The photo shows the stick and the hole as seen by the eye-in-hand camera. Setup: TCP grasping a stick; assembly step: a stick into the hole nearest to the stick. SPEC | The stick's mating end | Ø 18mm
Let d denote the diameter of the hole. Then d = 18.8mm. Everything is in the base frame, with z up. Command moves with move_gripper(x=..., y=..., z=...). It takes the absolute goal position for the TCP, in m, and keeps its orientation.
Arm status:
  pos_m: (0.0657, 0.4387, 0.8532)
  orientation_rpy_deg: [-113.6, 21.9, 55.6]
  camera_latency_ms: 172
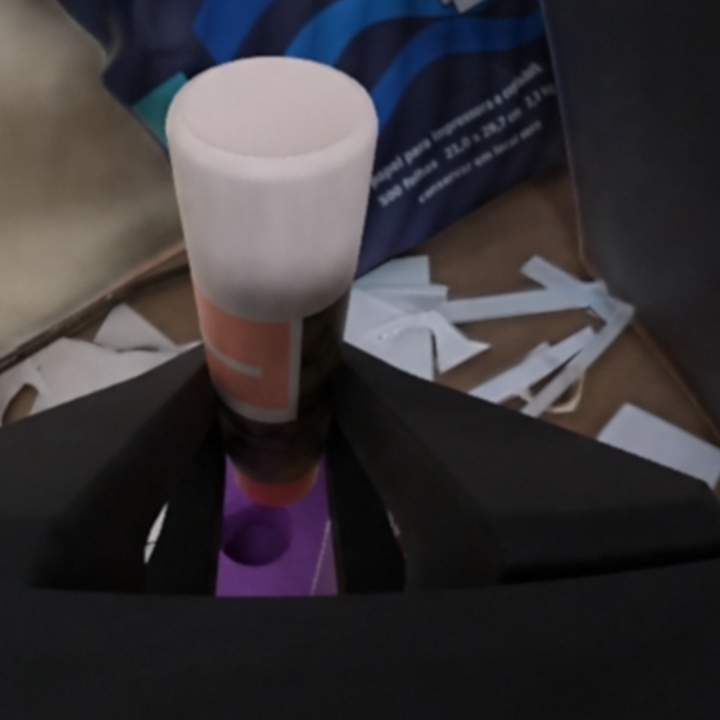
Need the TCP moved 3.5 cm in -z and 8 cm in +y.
move_gripper(x=0.0657, y=0.5187, z=0.8182)

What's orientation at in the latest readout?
[-113.6, 21.9, 55.6]
